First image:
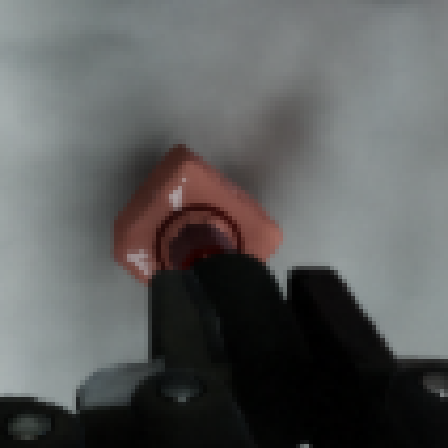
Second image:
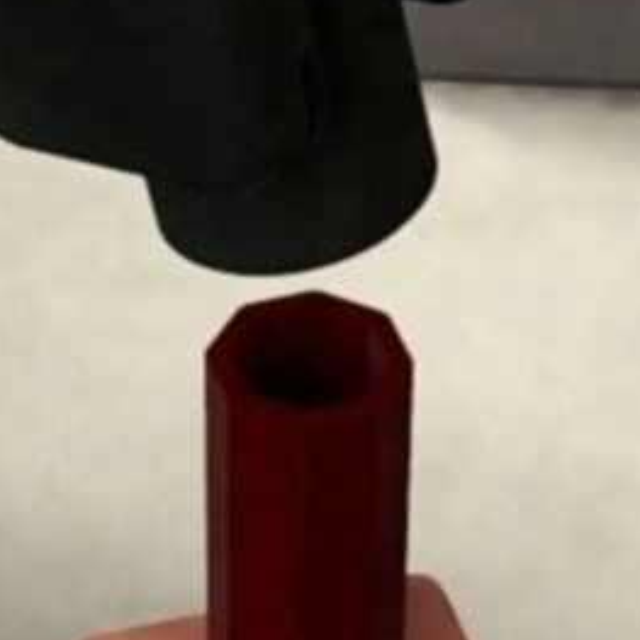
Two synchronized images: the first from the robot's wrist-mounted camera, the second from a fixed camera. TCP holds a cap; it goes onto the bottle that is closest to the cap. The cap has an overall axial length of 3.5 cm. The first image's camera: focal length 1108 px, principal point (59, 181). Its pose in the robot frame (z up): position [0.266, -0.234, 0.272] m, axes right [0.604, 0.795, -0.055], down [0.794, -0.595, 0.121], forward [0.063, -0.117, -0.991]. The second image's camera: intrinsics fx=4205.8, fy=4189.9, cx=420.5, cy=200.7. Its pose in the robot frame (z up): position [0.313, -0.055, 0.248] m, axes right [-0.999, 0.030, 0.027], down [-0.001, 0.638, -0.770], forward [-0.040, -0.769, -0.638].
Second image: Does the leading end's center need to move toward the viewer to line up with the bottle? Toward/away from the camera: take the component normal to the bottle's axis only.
No

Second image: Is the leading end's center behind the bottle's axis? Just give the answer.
No

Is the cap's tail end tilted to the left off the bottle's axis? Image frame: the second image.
Yes

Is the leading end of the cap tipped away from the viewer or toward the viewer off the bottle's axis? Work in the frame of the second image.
Toward
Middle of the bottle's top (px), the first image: (211, 280)
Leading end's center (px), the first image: (227, 297)
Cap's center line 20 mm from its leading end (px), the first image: (249, 355)
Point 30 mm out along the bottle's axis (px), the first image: (227, 321)
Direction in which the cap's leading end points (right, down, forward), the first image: [-0.02, -0.33, 0.95]
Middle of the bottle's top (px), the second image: (309, 357)
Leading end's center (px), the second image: (297, 191)
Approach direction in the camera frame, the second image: [-0.03, 0.77, 0.64]
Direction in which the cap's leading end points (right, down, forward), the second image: [0.19, 0.80, 0.58]
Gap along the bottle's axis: 0.0143 m
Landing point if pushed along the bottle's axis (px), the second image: (295, 371)
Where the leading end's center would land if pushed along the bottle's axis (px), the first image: (220, 279)

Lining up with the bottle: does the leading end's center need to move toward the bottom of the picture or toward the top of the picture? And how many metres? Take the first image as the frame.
0.0001 m down

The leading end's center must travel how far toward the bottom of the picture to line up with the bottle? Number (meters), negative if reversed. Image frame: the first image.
0.0001
